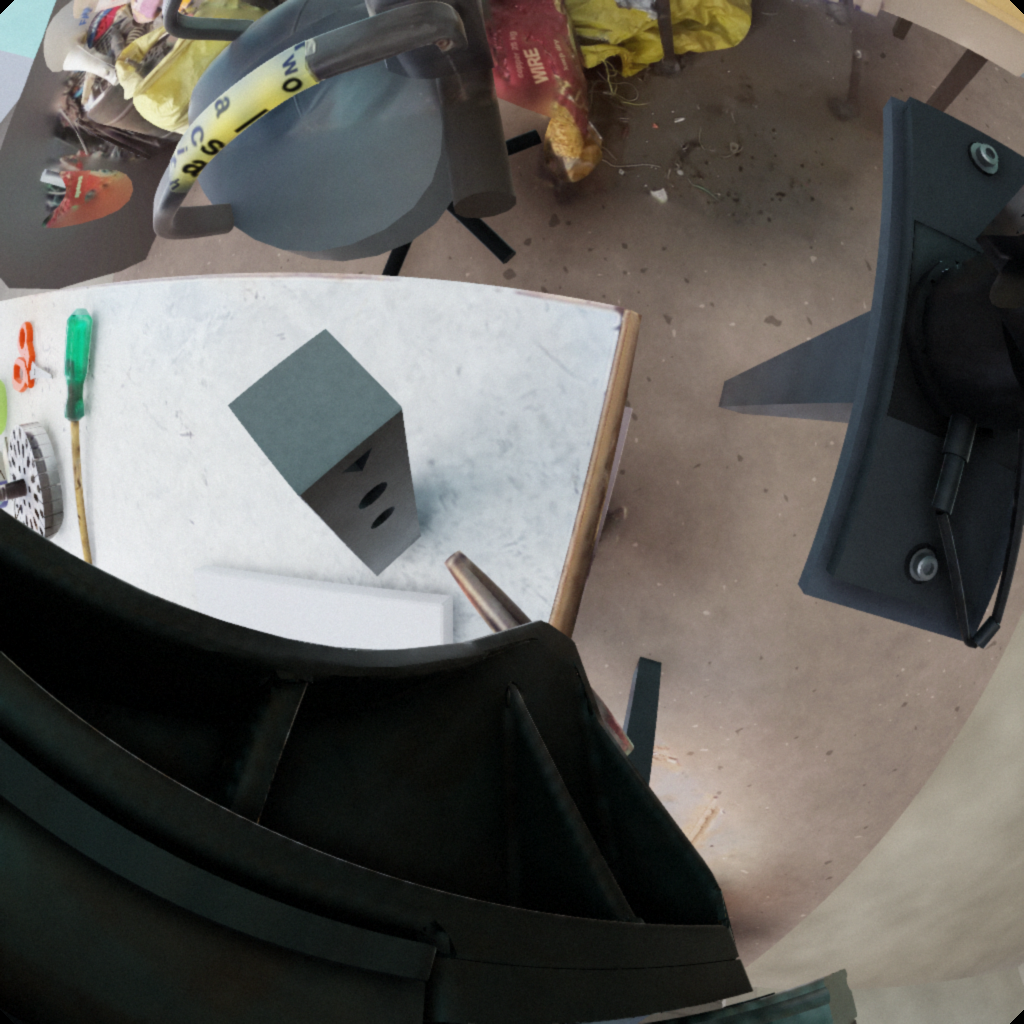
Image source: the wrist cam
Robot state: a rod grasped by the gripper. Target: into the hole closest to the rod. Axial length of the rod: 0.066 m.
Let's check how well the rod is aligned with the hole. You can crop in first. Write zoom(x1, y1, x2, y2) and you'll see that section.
zoom(360, 410, 600, 650)
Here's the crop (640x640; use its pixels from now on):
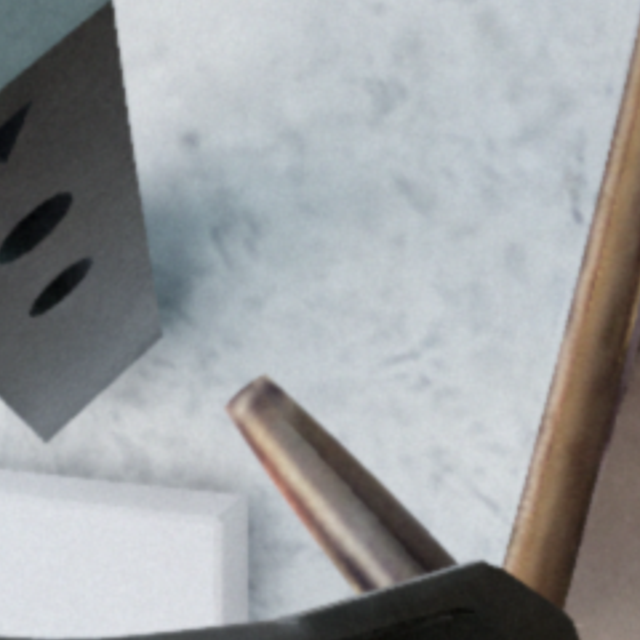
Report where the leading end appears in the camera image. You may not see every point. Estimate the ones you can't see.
(245, 392)
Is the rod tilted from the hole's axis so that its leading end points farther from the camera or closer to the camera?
Farther
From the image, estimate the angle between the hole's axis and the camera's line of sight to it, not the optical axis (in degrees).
73
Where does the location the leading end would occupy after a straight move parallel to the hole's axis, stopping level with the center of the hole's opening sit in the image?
(61, 195)
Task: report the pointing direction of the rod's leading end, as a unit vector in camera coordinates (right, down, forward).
[-0.66, -0.73, 0.17]
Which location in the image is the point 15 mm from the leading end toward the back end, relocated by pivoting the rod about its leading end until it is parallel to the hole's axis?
(358, 509)
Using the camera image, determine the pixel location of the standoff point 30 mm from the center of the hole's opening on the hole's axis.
(245, 454)
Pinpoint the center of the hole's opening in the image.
(34, 228)
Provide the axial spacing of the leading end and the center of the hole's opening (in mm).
26
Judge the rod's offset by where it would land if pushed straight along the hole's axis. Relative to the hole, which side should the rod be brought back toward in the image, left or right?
Left
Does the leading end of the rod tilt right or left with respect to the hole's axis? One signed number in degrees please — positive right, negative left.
3
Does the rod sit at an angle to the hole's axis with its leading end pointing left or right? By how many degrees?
3° right
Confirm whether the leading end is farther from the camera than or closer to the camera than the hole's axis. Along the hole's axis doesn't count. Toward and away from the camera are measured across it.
Closer
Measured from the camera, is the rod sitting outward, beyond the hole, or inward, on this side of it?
Inward
